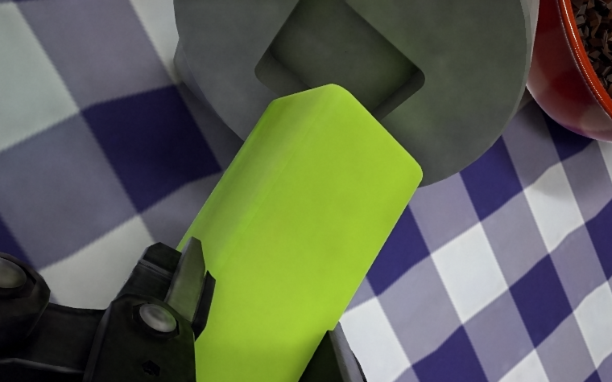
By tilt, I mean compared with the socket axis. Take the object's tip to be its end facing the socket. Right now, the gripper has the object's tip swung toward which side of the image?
Right
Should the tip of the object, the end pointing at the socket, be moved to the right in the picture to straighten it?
No
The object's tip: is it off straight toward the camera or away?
Toward, by 22.5°.
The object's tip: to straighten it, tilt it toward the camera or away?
Away, by 22.5°.
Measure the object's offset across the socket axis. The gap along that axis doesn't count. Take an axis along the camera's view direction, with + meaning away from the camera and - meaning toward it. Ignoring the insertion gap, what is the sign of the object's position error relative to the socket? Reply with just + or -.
+
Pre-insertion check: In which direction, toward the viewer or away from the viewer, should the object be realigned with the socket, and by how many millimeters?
Toward the viewer, 2.5 mm
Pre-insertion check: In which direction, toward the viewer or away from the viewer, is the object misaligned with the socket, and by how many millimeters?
Away from the viewer, 2.5 mm
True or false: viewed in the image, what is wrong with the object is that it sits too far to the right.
True
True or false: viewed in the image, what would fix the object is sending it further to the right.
False
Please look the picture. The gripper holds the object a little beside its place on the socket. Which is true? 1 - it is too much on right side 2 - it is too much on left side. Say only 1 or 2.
1
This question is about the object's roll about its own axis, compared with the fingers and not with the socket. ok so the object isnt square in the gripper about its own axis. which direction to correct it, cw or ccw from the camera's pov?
ccw
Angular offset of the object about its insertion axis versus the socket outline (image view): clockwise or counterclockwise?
clockwise
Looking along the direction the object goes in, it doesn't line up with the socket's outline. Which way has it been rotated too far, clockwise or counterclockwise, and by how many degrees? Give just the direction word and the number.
clockwise 12.0
